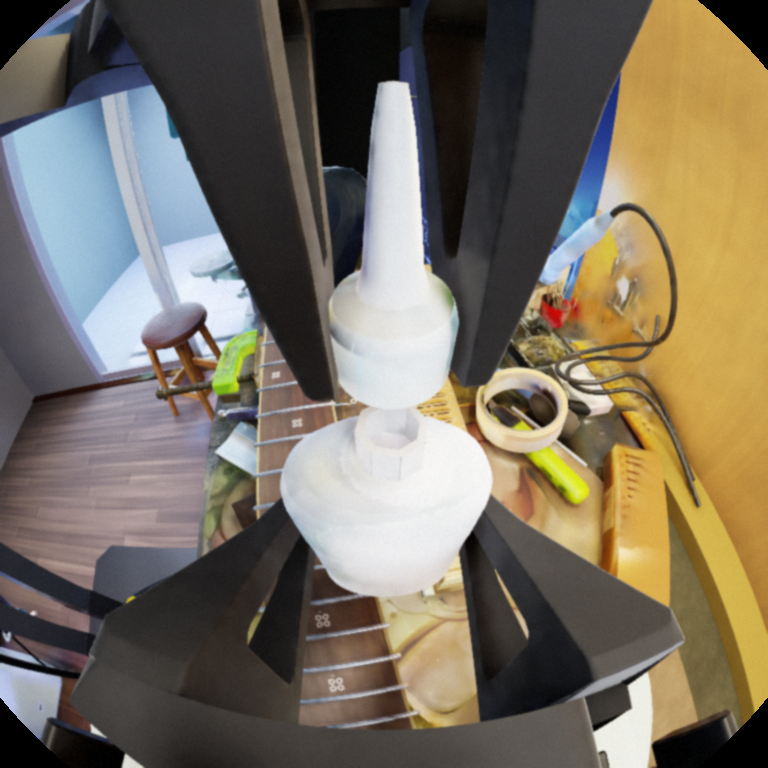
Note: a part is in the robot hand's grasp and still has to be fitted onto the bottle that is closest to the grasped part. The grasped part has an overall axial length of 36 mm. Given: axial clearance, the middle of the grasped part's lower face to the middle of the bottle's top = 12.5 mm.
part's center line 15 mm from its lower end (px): (392, 272)

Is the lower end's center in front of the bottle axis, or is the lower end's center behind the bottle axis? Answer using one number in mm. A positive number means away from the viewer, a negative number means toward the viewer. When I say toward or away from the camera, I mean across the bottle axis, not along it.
2

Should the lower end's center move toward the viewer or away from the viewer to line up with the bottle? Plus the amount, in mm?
toward, 2 mm
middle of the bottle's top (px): (391, 426)
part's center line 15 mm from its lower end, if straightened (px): (393, 263)
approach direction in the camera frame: [0.00, 0.70, 0.71]

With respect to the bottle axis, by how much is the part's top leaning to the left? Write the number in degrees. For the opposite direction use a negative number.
0

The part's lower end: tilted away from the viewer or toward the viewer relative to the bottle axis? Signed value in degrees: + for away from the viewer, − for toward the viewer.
8

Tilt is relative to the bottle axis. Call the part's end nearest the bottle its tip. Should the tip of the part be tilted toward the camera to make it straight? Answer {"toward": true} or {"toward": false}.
{"toward": true}
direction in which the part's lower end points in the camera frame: [0.01, 0.60, 0.80]
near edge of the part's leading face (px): (391, 409)
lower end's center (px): (392, 360)
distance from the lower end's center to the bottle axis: 2 mm
